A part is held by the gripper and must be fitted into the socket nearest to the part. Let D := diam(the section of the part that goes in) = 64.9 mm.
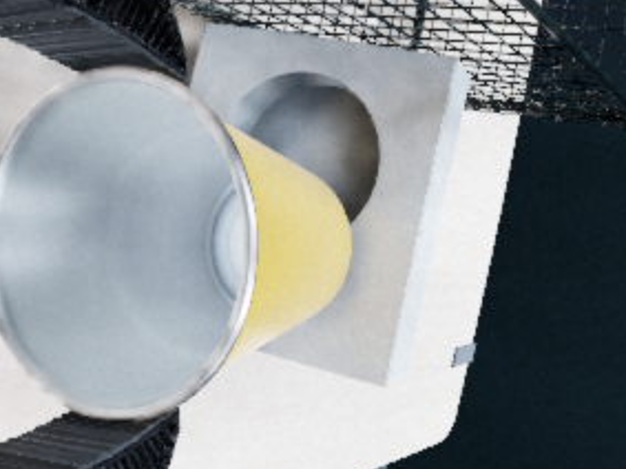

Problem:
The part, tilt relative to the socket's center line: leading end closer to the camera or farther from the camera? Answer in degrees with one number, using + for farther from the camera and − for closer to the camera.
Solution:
0

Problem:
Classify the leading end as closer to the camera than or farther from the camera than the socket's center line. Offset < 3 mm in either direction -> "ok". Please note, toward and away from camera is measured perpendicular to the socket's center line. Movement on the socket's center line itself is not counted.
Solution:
ok

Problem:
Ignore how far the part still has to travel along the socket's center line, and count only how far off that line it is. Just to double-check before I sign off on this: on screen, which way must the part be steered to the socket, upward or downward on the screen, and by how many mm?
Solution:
Upward, 34 mm

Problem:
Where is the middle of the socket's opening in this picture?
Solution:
(294, 158)

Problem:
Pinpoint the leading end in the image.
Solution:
(277, 244)

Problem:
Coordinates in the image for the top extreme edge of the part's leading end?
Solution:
(289, 167)

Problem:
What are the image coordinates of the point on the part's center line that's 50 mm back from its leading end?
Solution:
(215, 244)

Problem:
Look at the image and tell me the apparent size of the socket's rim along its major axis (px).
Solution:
177 px

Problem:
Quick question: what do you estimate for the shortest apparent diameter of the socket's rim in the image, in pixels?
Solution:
161 px

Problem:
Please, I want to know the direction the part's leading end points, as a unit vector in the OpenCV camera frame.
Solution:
[0.20, 0.05, 0.98]

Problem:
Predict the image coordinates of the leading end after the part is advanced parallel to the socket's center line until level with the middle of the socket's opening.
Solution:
(280, 244)

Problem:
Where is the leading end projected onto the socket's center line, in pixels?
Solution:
(291, 157)
